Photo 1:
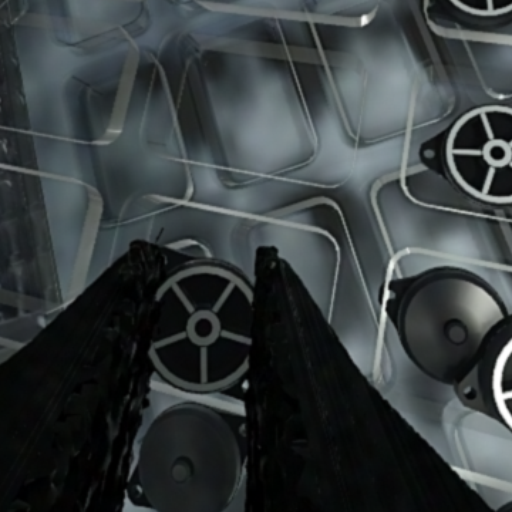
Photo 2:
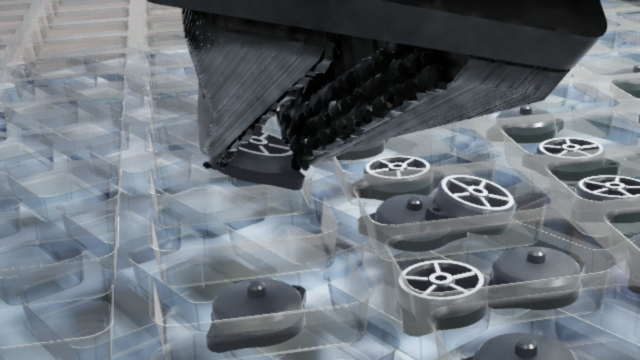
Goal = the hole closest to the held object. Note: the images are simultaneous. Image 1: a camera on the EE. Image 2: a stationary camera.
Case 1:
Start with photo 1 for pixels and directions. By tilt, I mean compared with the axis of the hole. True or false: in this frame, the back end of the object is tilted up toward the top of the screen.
False
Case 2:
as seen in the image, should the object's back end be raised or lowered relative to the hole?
it should be raised.
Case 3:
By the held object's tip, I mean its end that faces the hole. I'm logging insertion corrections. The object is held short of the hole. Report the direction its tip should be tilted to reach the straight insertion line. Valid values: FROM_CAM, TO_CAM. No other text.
TO_CAM
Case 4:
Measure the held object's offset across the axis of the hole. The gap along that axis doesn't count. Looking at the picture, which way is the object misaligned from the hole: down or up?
Down
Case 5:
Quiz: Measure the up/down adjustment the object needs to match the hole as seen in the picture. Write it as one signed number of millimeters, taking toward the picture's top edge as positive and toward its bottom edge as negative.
+5 mm
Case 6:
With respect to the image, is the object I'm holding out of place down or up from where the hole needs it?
down
